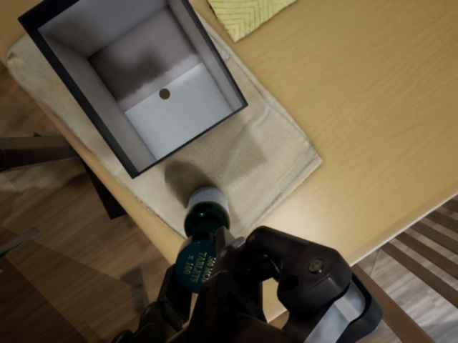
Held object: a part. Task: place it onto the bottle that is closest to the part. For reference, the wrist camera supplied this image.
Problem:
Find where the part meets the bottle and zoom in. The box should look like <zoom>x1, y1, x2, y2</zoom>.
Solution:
<zoom>140, 170, 280, 310</zoom>
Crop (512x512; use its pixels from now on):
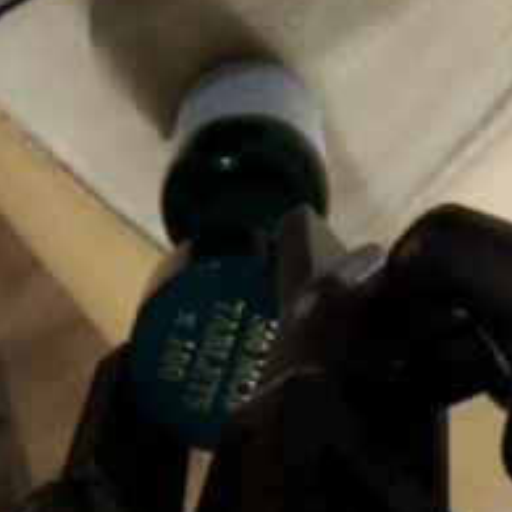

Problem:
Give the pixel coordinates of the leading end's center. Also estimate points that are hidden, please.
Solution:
[239, 321]

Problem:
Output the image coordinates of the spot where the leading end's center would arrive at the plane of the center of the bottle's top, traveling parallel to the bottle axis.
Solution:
[244, 206]

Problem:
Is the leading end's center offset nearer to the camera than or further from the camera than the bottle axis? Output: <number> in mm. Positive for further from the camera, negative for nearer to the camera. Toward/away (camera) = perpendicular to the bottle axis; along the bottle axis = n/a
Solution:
-8

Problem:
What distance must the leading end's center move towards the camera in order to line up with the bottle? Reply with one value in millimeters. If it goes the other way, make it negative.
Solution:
-8

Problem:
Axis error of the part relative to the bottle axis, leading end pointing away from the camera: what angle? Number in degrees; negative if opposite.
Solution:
-1

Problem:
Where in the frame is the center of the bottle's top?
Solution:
[244, 236]

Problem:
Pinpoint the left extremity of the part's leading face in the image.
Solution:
[136, 319]

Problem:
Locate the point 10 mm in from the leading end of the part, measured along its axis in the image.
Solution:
[237, 349]

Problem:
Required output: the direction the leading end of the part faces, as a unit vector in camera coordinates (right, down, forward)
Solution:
[-0.05, -0.17, 0.98]
